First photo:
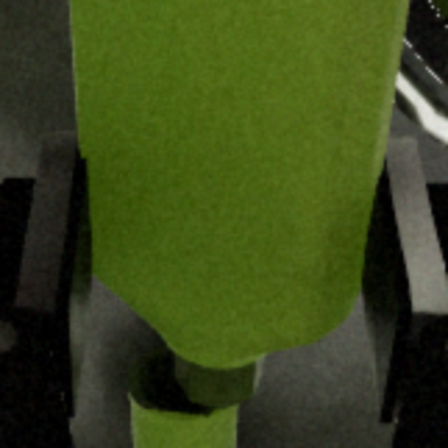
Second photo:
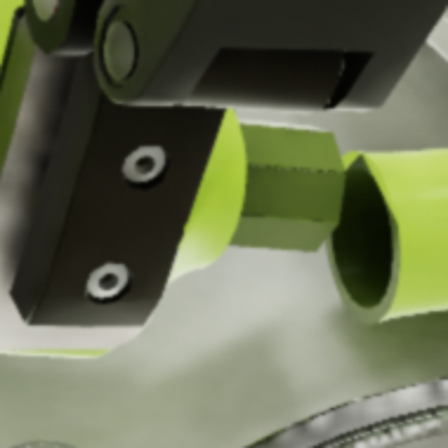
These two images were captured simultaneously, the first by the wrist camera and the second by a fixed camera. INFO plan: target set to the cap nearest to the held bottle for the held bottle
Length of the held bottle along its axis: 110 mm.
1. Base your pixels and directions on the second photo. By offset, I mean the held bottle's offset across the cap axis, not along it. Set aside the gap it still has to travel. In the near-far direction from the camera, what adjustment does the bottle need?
Move it nearer the camera.
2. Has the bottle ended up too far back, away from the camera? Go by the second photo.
Yes
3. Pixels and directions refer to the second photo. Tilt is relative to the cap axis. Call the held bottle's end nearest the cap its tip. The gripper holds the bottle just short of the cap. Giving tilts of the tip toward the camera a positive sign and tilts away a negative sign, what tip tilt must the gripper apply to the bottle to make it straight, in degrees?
+6°
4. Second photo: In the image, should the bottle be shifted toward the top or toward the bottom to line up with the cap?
Toward the bottom
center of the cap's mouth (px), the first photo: (184, 380)
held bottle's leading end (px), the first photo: (218, 374)
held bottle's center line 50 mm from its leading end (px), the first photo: (228, 156)
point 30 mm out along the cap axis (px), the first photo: (184, 238)
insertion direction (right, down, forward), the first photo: [0.00, 0.81, 0.59]
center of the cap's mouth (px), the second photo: (361, 237)
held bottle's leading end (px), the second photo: (312, 188)
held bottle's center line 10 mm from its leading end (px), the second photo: (235, 182)
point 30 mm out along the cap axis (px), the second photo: (113, 264)
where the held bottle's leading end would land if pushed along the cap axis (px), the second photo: (346, 185)
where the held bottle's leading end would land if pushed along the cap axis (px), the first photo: (218, 393)
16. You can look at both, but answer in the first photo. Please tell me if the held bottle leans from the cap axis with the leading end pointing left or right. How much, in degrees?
left, 1 degree
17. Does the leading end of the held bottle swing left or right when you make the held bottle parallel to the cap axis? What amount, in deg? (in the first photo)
right, 1 degree
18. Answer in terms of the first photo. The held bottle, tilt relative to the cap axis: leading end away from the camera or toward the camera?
away
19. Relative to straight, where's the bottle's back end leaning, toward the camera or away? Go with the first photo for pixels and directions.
It's leaning toward the camera.
